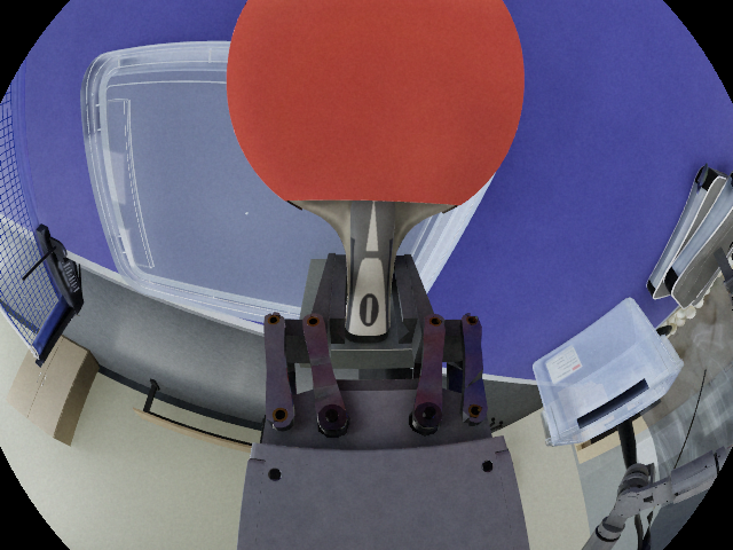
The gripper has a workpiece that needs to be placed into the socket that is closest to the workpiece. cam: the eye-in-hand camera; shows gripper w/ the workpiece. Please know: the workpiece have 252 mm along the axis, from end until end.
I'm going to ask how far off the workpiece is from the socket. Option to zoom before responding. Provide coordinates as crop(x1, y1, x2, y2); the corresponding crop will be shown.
crop(250, 140, 490, 380)
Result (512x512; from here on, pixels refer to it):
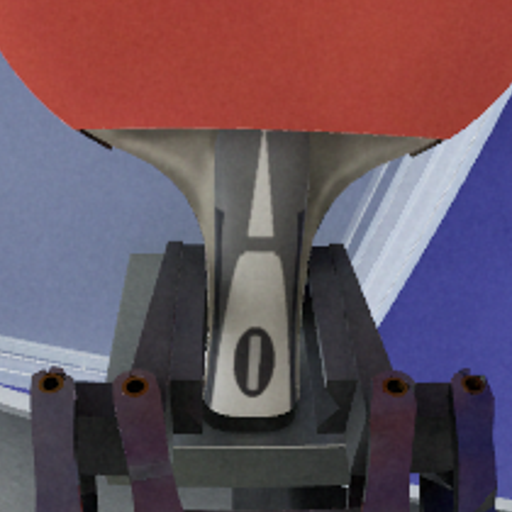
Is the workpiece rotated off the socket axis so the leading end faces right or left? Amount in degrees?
left, 1 degree
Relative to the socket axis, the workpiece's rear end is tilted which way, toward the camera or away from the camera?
away
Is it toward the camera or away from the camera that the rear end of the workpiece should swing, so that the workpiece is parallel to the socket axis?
toward
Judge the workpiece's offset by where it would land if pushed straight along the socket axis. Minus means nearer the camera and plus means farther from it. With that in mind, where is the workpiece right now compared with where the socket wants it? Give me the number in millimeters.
+3.1 mm
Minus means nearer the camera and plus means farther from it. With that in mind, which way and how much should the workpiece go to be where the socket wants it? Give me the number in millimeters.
-3.1 mm
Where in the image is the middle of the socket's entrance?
(248, 404)
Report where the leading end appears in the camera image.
(250, 393)
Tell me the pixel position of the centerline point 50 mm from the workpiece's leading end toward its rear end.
(256, 279)
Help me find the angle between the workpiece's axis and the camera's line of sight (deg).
44 degrees
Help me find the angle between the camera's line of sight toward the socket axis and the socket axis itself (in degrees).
36 degrees
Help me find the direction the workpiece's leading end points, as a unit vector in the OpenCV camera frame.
[-0.03, 0.81, 0.58]
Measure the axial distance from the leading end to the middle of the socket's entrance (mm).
2.2 mm
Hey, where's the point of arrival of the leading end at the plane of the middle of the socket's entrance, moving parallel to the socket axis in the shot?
(250, 397)
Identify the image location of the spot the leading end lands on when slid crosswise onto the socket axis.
(248, 400)
